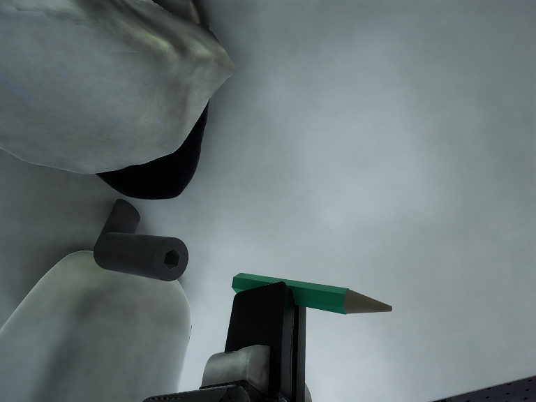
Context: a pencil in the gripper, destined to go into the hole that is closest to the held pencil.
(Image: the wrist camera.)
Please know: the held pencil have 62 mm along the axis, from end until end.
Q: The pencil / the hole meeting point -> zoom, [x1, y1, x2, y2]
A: [120, 170, 280, 330]
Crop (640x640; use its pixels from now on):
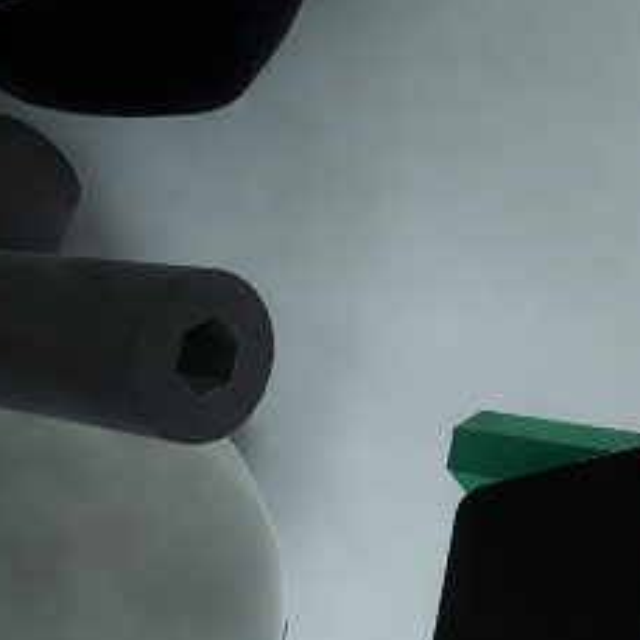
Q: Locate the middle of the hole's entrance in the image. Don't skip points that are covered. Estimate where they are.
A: [207, 356]
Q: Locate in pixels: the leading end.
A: [471, 451]
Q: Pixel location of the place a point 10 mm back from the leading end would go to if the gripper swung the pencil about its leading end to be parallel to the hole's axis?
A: [548, 464]
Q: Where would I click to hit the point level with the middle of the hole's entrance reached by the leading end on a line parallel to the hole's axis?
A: [242, 412]
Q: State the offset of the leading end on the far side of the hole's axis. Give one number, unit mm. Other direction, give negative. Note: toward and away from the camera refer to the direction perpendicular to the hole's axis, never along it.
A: 6.6
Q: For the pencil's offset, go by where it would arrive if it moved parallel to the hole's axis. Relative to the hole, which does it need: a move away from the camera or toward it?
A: toward
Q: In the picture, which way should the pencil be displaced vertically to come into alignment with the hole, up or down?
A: Up
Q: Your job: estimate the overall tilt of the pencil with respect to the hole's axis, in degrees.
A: 0°
